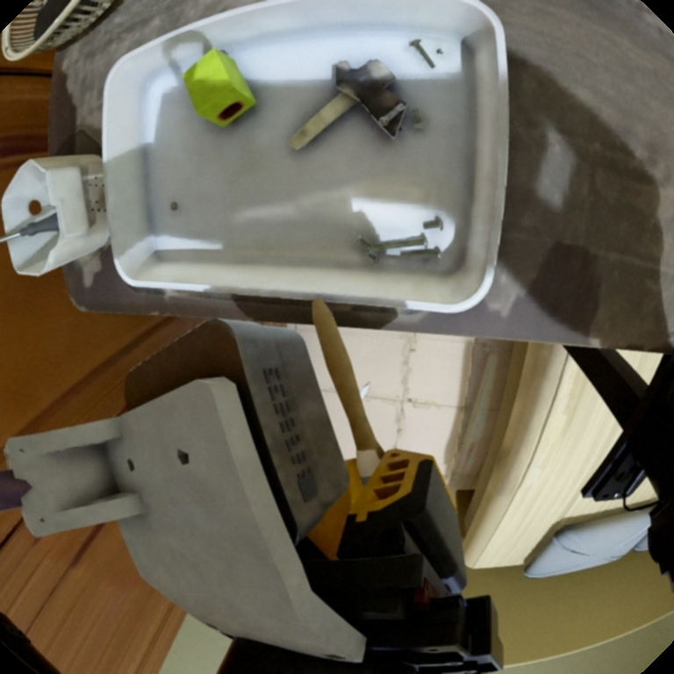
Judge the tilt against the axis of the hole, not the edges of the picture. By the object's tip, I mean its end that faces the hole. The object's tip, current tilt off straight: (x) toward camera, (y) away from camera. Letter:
y
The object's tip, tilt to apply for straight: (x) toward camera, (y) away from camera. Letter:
x
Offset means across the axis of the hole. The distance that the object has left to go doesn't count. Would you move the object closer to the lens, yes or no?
Yes
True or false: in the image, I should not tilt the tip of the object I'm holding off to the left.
False
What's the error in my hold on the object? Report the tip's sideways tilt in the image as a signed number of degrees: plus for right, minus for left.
6°
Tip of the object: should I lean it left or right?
Left.
